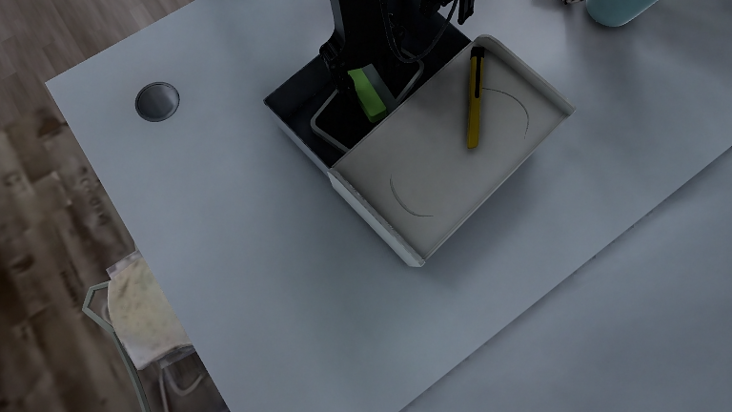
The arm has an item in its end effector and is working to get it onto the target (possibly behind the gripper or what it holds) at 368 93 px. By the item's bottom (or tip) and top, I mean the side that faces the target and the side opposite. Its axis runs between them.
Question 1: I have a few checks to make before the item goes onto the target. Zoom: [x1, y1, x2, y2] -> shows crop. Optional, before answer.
[260, 0, 490, 230]
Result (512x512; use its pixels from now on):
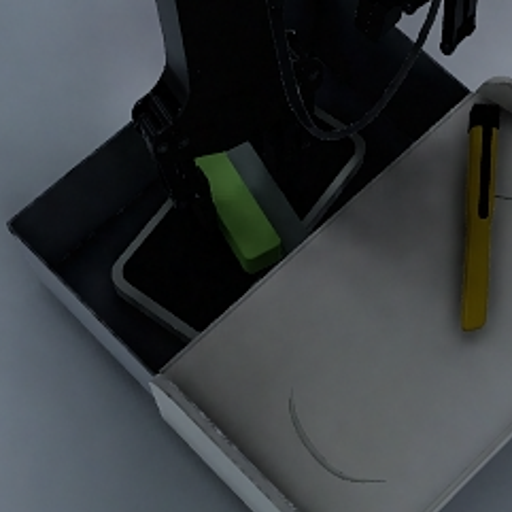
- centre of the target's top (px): (241, 208)
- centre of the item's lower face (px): (241, 202)
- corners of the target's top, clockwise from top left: (270, 75), (374, 142), (209, 353), (101, 277)
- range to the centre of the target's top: 41.5 cm
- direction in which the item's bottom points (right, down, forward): [0.05, 0.27, 0.96]
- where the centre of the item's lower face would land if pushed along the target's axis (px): (241, 209)
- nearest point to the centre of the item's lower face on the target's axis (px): (241, 200)
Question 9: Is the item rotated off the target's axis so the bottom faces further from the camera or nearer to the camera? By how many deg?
nearer, 4.3 degrees
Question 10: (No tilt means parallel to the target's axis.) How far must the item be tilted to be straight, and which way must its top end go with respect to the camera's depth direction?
4.3 degrees, top end toward the camera
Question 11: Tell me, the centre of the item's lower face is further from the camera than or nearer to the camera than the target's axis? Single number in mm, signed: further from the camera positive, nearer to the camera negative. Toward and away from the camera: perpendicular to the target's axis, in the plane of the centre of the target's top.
-0.9
